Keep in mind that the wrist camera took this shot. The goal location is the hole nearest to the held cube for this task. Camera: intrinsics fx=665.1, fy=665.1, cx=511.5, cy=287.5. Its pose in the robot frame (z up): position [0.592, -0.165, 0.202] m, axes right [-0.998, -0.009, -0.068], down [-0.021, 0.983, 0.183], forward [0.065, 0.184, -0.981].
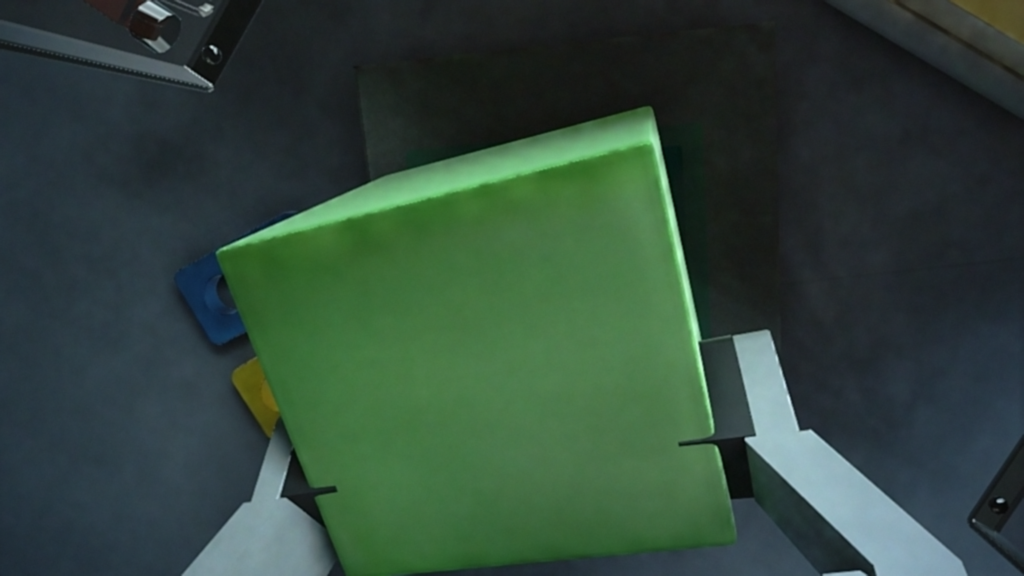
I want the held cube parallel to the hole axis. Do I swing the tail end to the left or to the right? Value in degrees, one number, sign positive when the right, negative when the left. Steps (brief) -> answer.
Leading end at [542, 265]
50 mm back along its center line: [491, 362]
If it were straight, that would be at [534, 317]
The difference has a component of 43.4 px to the left
At about 6.83 px/mm, that's 43.4 / 6.83 = 6.4 mm
Its tail end leans asin(6.4 / 50) = 7° that way, so its leading end points to the right
Answer: +7
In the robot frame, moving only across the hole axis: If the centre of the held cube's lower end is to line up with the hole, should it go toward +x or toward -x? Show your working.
Move to the right ≈ 4.2 mm, along [-1.00, -0.01, 0.00]
Move toward the bottom of the picture ≈ 4.0 mm, along [-0.01, 1.00, 0.00]
x: 4.2 × -1.0 + 4.0 × -0.01 = -4.2 mm
Answer: -x
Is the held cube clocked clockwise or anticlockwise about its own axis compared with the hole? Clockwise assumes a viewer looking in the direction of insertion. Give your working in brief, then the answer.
Across its leading end, its midline runs from [419, 291] to [679, 236]
Matched to the hole, that would run from [414, 271] to [682, 258]
So it's rolled about 9° anticlockwise
Answer: anticlockwise
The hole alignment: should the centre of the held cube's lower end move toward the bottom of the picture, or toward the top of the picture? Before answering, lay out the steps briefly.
Leading end at [542, 265], hole at [561, 272]
Gap along the axis ≈ 16.1 mm
Pushed straight in, it lands at [544, 255]
Its miss has a component of 16.5 px toward the top of the picture
Scale that way ≈ 4.09 px/mm
Offset = 16.5 / 4.09 = 4.0 mm
Answer: down
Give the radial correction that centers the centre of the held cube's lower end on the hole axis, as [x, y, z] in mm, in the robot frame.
[-4.3, 4.0, 0.0]
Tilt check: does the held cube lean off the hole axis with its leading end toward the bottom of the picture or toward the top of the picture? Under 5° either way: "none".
up
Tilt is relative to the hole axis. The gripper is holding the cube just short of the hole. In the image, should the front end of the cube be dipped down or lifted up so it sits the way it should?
down
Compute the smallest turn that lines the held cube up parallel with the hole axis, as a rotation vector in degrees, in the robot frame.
[8, -7, 0]
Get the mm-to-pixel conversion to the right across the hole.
4.1
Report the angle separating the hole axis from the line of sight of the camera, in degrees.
9°
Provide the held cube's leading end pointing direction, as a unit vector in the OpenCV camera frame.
[0.19, -0.32, 0.93]
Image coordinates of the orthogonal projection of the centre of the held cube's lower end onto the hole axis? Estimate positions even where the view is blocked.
[561, 283]
